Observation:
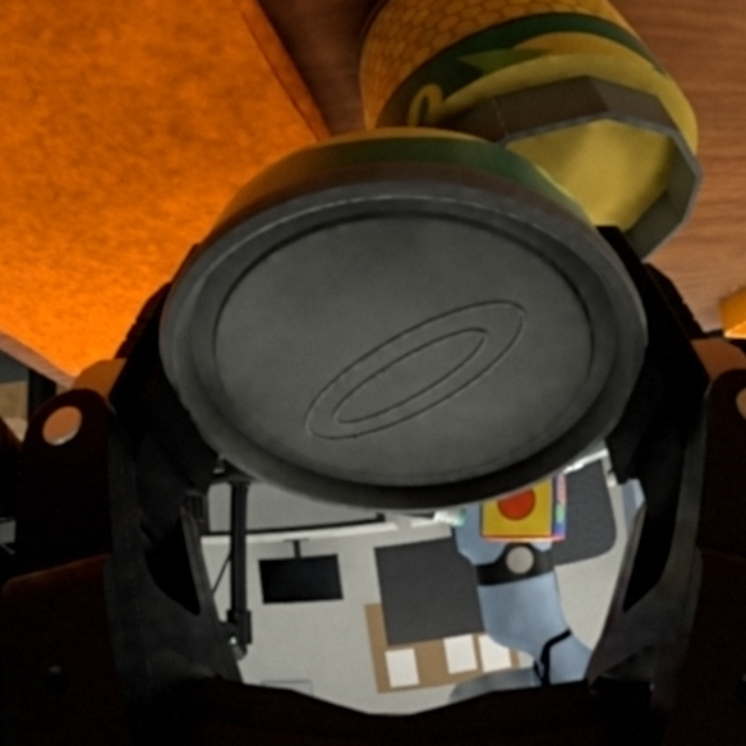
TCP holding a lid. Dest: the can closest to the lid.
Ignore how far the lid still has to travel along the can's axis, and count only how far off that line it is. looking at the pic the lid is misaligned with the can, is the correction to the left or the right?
to the right
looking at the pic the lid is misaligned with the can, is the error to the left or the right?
to the left
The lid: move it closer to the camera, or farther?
Farther
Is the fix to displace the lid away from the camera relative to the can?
Yes
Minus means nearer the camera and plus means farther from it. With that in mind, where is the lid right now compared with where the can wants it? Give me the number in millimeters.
-10 mm
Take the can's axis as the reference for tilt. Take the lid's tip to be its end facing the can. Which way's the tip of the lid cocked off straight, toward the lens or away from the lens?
Away
